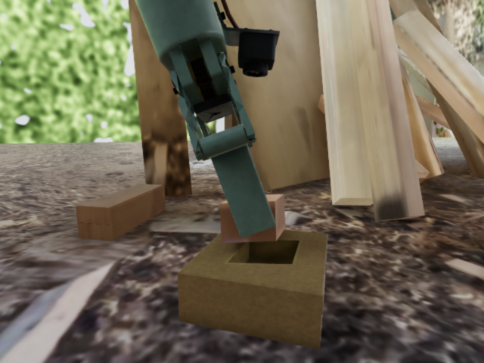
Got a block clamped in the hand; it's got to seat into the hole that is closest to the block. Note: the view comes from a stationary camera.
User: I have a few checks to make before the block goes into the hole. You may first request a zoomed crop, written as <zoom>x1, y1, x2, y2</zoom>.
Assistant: <zoom>160, 160, 330, 330</zoom>
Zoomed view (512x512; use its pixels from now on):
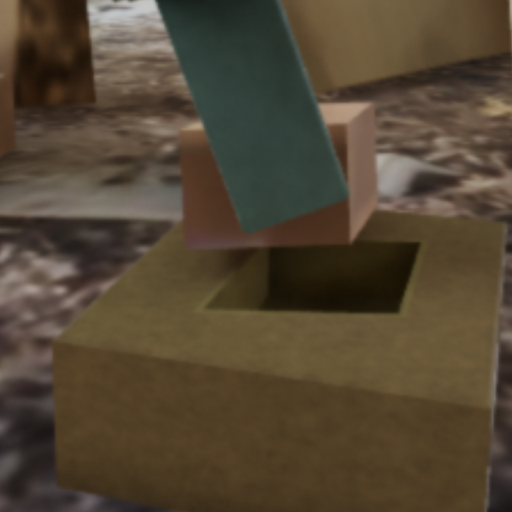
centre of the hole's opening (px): (321, 272)
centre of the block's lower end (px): (288, 225)
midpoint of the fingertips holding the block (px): (291, 184)
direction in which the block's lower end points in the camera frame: [0.04, 1.00, 0.08]
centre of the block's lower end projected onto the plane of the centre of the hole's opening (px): (288, 243)

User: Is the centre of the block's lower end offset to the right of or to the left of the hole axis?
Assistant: left

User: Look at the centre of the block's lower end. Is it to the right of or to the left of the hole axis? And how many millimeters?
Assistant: 7 mm left

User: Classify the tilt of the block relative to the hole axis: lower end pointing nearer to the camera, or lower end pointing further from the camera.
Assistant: nearer

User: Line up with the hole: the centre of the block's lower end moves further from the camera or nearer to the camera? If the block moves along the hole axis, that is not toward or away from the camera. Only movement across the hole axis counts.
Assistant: nearer

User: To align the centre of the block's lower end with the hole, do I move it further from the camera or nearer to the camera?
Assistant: nearer

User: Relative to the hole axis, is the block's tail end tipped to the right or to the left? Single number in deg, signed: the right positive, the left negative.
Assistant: -3

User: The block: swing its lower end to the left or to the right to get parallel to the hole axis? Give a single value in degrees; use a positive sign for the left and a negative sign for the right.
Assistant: 3
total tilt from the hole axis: 7 deg
